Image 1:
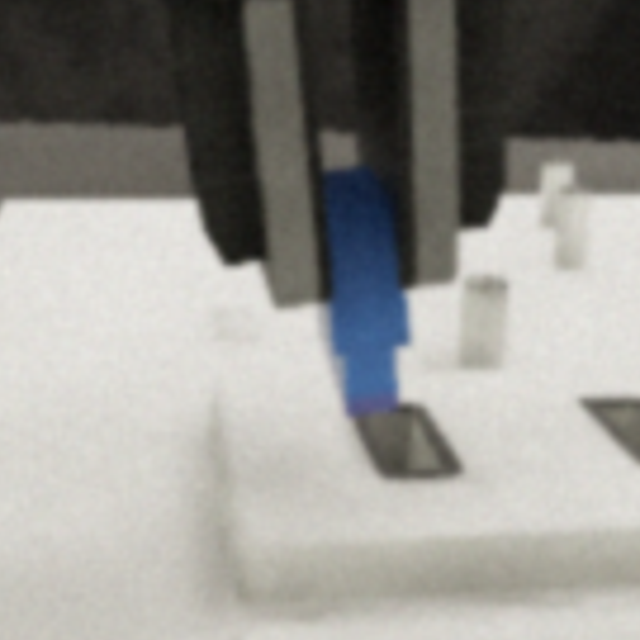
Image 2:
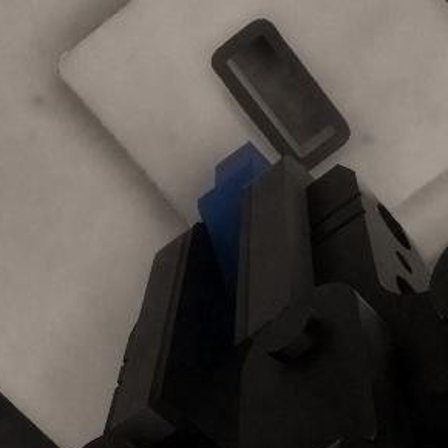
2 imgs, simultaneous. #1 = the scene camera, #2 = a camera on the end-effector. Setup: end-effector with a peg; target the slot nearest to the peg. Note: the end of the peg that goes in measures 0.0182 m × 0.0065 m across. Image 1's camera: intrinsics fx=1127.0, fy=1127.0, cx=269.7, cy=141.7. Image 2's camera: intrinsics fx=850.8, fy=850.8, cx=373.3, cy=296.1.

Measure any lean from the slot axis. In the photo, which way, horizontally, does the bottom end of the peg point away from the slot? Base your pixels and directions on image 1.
Right

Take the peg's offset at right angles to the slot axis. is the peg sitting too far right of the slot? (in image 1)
no

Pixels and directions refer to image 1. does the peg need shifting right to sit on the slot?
yes

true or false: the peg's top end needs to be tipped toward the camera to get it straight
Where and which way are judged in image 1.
false

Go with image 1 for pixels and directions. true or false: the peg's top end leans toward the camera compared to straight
true

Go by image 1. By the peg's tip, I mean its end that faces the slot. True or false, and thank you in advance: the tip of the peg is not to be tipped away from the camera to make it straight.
True

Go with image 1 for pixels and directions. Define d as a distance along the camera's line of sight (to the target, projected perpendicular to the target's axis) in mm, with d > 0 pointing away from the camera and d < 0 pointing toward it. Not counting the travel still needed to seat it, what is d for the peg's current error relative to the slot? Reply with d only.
-10.4

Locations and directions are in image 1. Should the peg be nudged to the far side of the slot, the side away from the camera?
Yes

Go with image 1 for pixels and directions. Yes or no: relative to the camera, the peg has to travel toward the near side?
No
